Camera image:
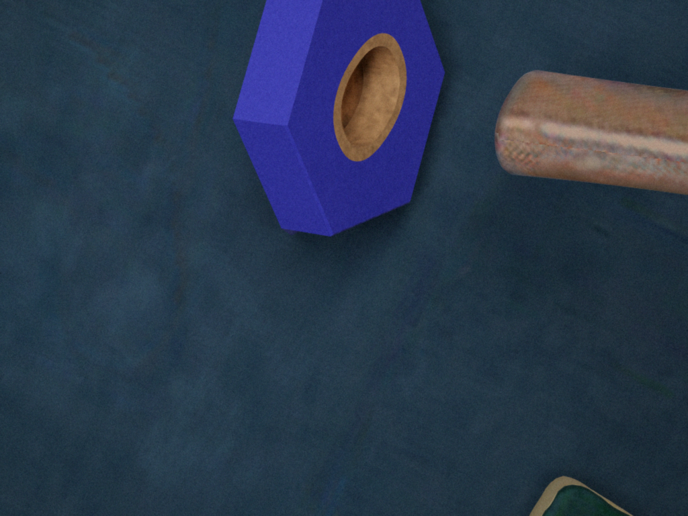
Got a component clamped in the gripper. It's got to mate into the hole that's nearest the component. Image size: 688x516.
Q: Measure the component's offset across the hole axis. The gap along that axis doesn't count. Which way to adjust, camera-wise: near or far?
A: Far.

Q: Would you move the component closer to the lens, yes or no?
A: No

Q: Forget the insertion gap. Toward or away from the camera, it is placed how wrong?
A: Too much toward the camera

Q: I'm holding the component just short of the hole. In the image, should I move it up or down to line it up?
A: up

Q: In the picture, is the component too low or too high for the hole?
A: It's too low in the picture.
